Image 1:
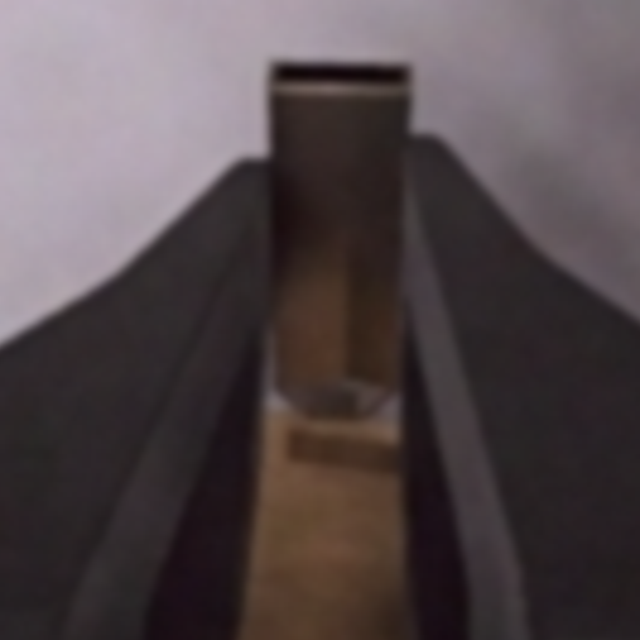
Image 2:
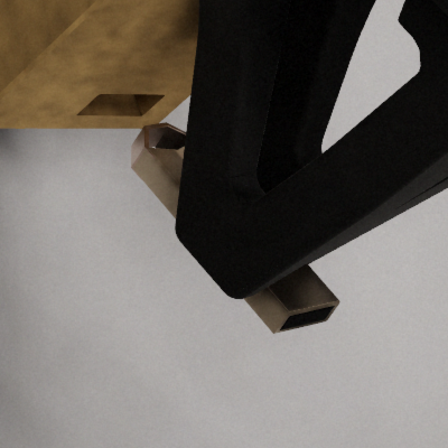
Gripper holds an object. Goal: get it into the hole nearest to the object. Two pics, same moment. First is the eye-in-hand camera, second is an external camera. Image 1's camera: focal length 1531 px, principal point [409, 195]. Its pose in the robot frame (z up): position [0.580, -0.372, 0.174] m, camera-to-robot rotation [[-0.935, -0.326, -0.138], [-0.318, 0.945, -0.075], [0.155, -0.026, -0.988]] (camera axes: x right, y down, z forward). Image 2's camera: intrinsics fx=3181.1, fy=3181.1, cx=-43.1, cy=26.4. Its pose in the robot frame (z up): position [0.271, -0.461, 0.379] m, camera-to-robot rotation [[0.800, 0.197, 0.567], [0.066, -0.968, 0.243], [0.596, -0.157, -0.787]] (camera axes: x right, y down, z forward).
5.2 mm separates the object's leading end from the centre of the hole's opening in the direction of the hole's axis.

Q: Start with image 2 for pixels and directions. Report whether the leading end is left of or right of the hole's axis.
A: right

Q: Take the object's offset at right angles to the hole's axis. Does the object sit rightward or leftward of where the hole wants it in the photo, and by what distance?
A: Rightward, 2.0 mm

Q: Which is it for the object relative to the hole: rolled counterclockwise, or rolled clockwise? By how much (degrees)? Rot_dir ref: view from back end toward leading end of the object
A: 0°
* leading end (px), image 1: [335, 405]
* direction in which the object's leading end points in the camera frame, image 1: [-0.04, 0.81, 0.59]

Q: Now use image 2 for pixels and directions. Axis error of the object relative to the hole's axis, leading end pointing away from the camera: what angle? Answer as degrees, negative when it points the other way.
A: 4
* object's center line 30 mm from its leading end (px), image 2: [274, 280]
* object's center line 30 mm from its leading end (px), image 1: [339, 149]
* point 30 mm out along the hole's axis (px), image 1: [407, 170]
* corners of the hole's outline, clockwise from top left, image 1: [288, 429], [420, 446], [423, 478], [286, 461]
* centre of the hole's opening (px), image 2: [121, 105]
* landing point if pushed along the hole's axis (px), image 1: [327, 451]

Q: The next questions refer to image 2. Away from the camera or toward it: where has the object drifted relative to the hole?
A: Away from it

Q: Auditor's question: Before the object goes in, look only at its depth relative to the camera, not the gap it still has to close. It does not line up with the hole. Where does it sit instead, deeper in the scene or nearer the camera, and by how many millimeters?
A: Deeper in the scene, 1.7 mm
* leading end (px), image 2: [148, 134]

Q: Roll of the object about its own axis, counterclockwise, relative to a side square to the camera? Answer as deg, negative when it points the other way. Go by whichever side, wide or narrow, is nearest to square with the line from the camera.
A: 35
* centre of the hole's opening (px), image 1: [354, 453]

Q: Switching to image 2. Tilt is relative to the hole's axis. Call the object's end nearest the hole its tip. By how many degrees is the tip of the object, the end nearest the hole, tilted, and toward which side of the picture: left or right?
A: 16° to the left

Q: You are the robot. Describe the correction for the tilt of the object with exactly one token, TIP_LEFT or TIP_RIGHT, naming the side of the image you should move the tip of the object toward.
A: TIP_RIGHT
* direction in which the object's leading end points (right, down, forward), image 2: [-0.56, -0.67, 0.48]
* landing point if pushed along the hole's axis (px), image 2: [135, 104]
